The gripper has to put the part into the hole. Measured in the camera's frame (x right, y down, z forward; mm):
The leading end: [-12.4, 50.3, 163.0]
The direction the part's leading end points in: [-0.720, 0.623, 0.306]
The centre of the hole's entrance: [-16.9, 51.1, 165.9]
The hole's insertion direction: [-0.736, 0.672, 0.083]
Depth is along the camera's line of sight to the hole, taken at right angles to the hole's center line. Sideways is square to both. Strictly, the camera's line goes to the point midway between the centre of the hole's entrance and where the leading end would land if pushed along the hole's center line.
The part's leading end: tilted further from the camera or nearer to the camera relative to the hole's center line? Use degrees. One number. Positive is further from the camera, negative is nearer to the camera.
13

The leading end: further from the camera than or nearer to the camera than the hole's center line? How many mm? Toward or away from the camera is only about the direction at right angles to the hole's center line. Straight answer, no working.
2.1 mm nearer

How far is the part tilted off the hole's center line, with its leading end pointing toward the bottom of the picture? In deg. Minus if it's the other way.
-4

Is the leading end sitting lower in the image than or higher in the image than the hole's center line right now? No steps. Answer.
Lower
